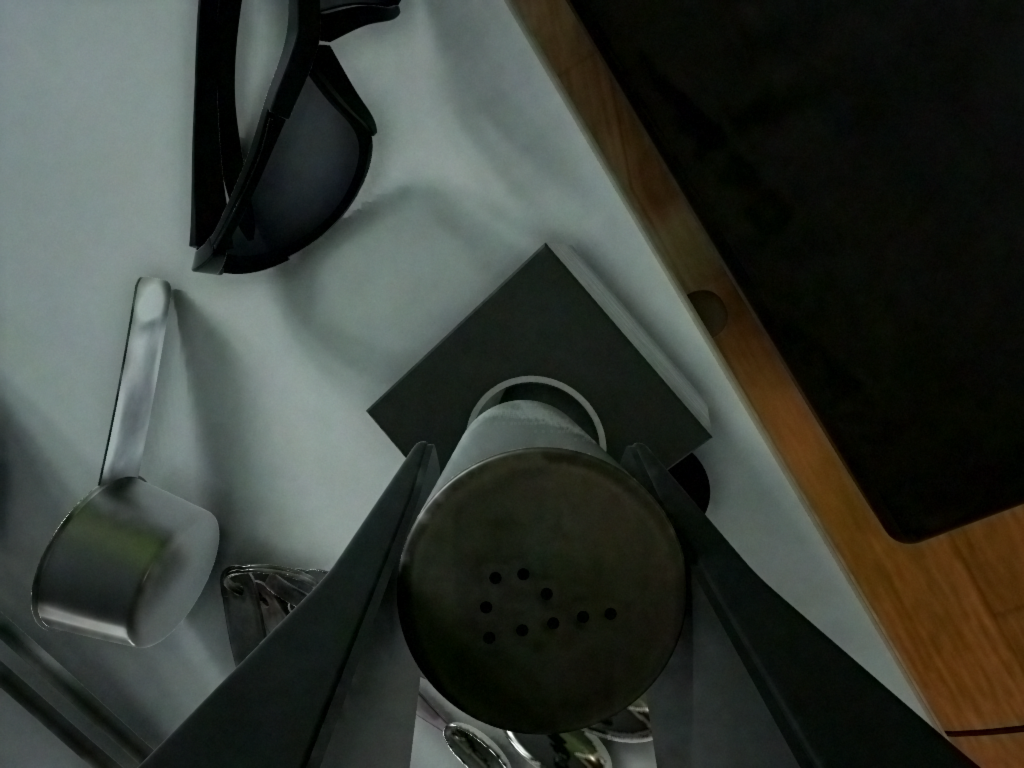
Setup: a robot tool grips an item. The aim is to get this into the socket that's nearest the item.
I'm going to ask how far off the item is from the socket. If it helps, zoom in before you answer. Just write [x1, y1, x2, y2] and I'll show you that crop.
[160, 158, 770, 768]
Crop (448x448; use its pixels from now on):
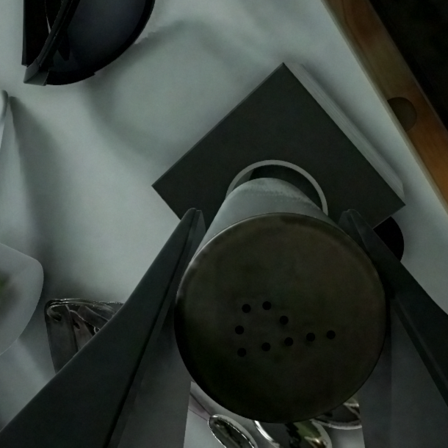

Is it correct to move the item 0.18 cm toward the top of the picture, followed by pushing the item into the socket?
No. Swing the item's tail end 15° to the left and 9° toward the bottom of the picture, pivoting on its leading end. Then make that move, and guide it straight in.

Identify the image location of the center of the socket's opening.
(274, 212)

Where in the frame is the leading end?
(266, 228)

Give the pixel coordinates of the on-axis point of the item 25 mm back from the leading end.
(269, 245)

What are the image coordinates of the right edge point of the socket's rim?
(323, 215)

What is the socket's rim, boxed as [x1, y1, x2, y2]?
[228, 164, 323, 257]

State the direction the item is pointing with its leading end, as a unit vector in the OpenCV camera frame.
[-0.01, -0.04, 1.00]

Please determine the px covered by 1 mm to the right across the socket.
2.9

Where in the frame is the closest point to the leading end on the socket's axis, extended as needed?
(266, 222)

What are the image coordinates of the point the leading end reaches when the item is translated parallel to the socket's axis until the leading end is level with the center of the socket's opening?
(275, 217)

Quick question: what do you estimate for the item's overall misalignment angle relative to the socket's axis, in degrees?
17
